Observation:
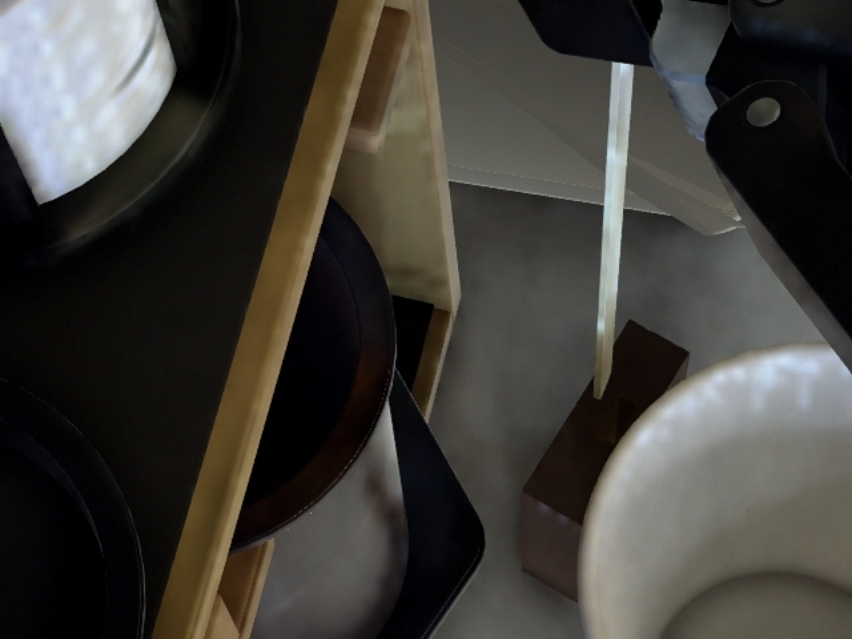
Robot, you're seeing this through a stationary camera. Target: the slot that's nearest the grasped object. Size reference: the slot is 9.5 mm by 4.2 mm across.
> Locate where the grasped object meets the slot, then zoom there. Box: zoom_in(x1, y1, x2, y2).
zoom_in(510, 300, 670, 460)
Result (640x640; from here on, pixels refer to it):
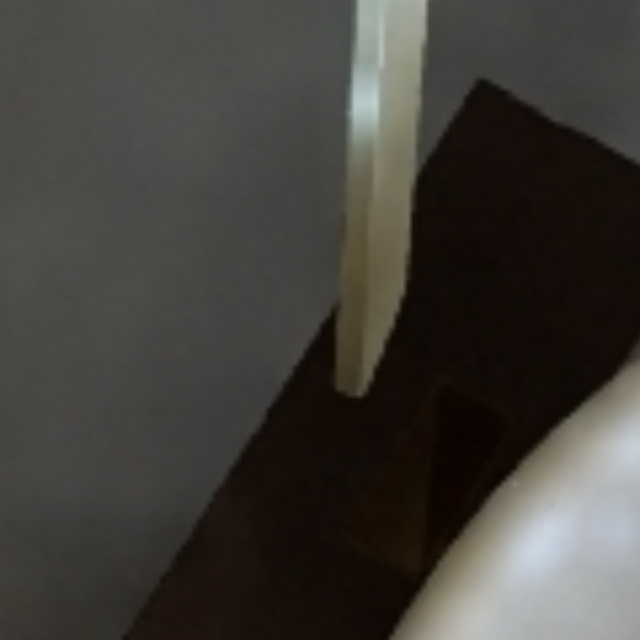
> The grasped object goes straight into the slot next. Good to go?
No. Twist the grasped object 10 degrees clockwise, as seen from its top. Shift the grasped object 3.5 mm right and 3.7 mm towards the camera. Then push it straight in.
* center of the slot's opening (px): (429, 477)
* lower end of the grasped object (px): (369, 345)
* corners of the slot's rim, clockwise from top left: (440, 380), (514, 421), (417, 575), (344, 534)
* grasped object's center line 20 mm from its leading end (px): (378, 208)
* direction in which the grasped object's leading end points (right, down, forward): [0.04, 0.35, 0.93]
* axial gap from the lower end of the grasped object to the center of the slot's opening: 8.6 mm
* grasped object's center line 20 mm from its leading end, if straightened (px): (379, 208)
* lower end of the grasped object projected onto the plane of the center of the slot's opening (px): (365, 402)
